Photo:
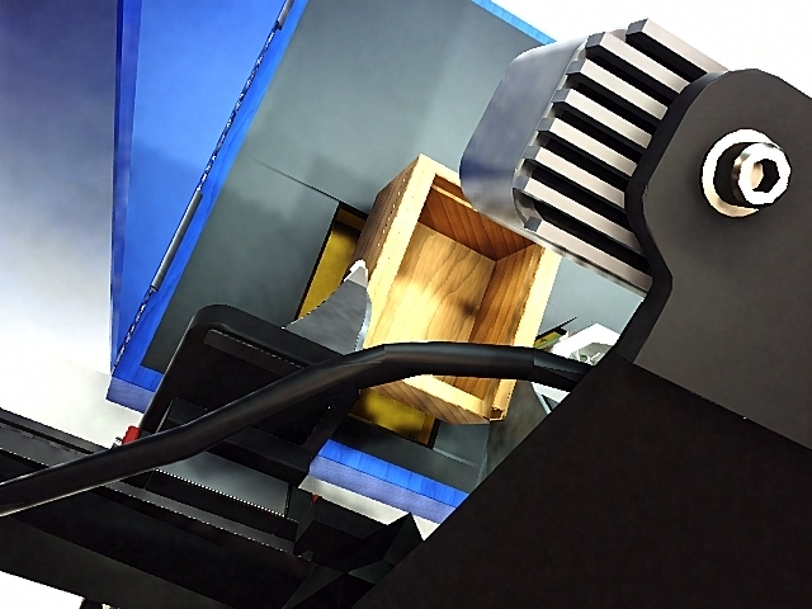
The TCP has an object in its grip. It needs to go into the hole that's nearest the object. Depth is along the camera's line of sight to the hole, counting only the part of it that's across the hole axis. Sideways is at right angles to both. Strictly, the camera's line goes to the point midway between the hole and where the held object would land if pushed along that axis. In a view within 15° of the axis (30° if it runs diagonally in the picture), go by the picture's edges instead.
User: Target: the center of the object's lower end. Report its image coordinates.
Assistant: [414, 308]

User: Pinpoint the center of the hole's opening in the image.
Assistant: [385, 323]

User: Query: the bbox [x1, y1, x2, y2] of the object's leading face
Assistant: [307, 193, 508, 425]

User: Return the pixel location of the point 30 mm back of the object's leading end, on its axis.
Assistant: [457, 289]

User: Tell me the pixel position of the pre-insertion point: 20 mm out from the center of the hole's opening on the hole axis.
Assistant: [413, 307]

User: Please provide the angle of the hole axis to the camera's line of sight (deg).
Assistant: 25.1°

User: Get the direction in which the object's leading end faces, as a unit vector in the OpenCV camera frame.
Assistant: [-0.36, 0.16, 0.92]

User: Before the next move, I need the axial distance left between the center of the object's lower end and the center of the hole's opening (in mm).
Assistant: 2.6 mm

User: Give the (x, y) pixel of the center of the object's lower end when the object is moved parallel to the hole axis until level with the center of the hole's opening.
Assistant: [410, 310]

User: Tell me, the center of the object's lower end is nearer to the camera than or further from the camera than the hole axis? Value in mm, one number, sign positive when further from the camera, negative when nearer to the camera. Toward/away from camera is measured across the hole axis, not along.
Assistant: 9.3

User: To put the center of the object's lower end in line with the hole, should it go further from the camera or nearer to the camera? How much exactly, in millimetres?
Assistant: nearer, 9.3 mm

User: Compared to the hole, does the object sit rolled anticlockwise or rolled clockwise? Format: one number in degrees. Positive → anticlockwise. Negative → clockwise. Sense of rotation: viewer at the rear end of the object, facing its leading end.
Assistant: -1.0

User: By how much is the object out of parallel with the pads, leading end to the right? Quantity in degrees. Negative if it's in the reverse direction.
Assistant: 0.0

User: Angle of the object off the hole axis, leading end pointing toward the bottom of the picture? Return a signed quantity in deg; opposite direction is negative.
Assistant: -2.9

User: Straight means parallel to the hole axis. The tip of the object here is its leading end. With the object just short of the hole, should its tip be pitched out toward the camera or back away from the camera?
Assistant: Out toward the camera

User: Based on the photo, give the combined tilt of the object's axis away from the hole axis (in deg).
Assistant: 5.2°
